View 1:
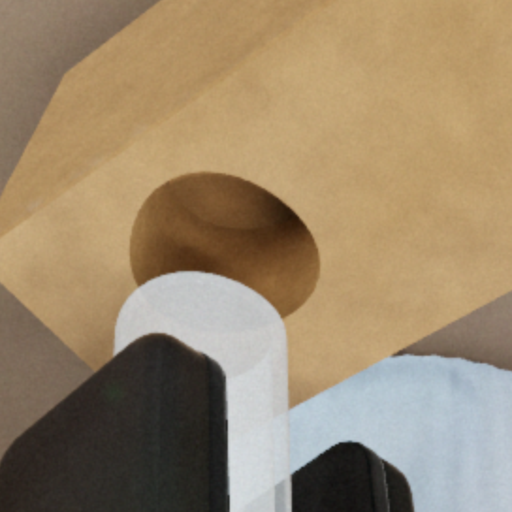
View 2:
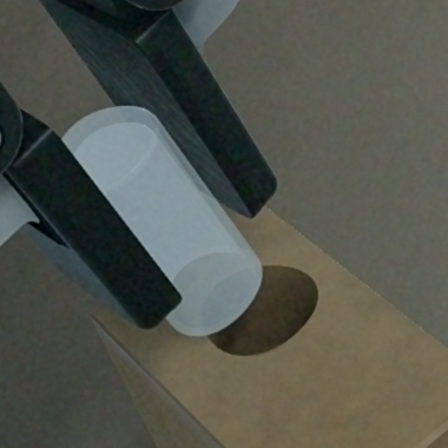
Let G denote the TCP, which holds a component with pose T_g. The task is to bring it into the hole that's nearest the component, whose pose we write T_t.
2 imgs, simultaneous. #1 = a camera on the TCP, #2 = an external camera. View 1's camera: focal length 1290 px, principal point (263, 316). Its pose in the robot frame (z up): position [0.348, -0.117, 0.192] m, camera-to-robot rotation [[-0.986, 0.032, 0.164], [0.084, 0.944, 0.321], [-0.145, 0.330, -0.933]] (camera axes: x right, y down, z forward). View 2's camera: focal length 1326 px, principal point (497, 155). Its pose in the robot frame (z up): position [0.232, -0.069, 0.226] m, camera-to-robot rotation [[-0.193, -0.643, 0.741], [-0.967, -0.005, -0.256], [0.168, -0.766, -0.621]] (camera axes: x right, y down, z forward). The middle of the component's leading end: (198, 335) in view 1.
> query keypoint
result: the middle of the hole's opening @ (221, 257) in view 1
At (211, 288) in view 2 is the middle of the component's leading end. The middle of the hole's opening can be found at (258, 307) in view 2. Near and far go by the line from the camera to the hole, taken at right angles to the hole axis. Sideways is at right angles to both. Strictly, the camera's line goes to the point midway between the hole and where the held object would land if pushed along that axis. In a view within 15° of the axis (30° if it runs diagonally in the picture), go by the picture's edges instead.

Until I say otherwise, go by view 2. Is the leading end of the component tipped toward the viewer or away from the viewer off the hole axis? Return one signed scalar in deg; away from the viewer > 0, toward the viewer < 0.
5
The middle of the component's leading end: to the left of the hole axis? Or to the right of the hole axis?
left
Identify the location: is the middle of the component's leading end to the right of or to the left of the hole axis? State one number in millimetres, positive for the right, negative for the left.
-5
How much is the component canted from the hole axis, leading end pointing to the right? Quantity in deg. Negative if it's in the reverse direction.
9
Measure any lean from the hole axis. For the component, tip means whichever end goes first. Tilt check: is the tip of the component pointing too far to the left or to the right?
right
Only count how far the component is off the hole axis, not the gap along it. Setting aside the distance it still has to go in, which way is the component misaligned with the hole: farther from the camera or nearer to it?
Farther
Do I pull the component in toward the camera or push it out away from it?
Pull it in toward the camera, 4 mm.
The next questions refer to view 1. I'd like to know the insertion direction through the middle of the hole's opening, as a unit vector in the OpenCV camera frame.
[0.11, -0.60, 0.79]
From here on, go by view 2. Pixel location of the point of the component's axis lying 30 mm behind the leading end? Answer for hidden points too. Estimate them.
(119, 166)
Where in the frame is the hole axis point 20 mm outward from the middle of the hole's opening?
(222, 212)
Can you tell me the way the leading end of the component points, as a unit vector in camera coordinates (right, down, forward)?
[0.24, 0.61, 0.76]
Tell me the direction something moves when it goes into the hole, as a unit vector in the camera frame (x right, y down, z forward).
[0.13, 0.73, 0.67]
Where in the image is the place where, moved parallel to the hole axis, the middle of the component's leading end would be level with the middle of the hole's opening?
(217, 304)
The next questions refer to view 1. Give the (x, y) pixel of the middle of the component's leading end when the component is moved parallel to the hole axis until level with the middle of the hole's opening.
(203, 312)
